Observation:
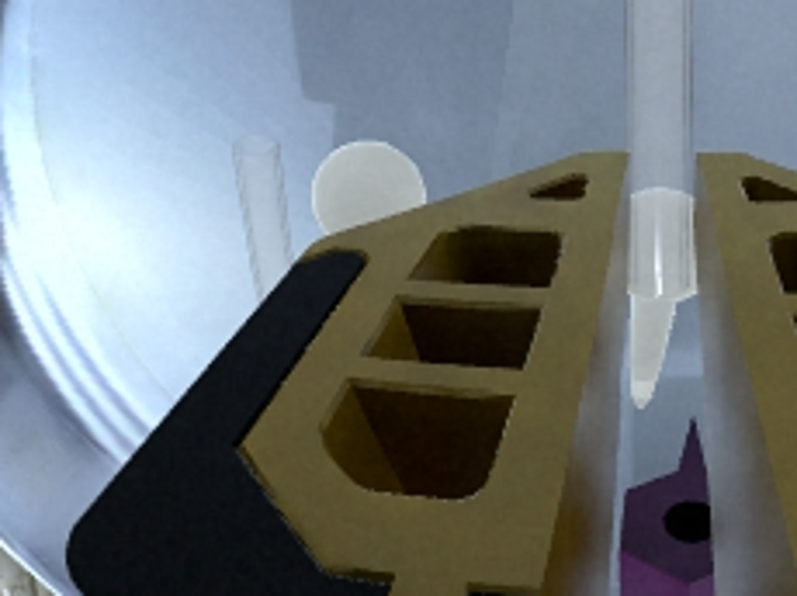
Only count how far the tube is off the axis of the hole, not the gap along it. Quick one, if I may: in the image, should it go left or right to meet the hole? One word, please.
right

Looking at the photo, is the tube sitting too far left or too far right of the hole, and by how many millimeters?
Too far left, 5.5 mm

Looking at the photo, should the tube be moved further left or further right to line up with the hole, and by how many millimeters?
Further right, 5.5 mm

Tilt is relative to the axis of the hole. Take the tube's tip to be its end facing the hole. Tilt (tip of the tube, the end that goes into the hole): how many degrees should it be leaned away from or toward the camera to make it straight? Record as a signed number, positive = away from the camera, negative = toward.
11.8°

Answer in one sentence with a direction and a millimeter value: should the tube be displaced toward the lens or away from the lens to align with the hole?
It should be displaced 1.5 mm toward the lens.

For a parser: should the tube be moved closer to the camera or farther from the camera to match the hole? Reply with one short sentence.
It should be moved closer to the camera.
